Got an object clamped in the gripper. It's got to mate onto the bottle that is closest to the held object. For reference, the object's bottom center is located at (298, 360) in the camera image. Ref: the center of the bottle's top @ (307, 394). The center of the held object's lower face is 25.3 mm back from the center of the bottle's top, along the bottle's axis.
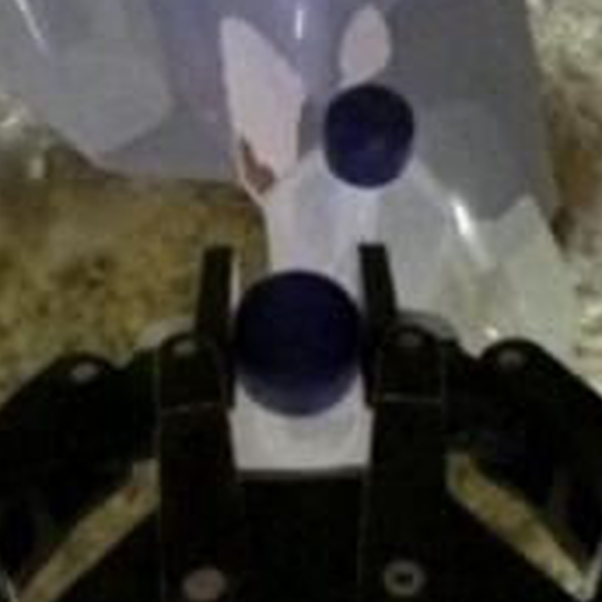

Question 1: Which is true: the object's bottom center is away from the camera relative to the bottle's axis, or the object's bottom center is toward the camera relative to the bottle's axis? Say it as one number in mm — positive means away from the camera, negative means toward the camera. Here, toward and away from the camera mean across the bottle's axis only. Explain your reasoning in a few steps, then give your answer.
Bottom at (298, 360), bottle at (307, 394)
Gap along the axis ≈ 25.3 mm
Pushed straight on, it lands at (299, 395)
Its miss has a component of 0.4 px toward the camera
Scale that way ≈ 3.44 px/mm
Offset = 0.4 / 3.44 = 0.1 mm
Final answer: -0.1
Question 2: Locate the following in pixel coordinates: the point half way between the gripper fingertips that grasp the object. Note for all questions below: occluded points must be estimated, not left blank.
(294, 277)
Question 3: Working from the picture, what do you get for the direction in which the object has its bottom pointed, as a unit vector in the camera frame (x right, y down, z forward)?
[-0.01, 0.50, 0.87]
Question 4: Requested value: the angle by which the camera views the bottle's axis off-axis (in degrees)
20
